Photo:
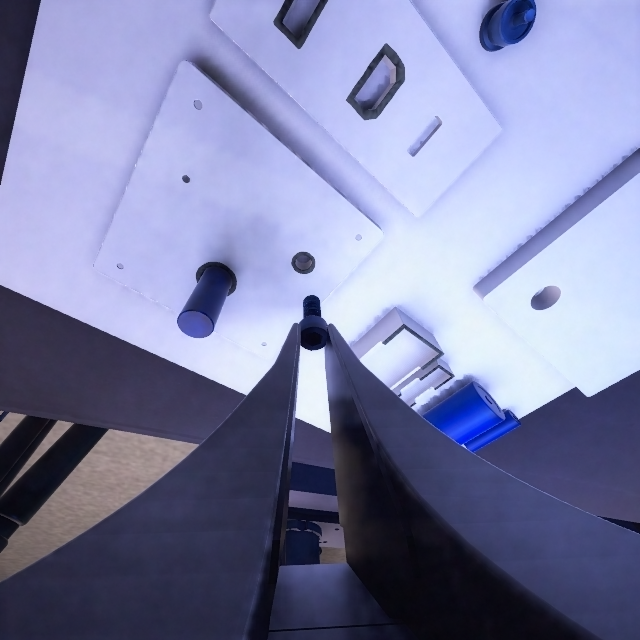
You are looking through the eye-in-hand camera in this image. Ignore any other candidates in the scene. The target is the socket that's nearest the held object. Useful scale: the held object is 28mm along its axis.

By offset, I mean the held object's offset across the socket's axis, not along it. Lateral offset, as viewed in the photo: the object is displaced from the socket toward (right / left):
Right
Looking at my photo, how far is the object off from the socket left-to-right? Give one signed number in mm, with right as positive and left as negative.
+3 mm
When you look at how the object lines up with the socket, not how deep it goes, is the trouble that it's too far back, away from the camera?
Yes
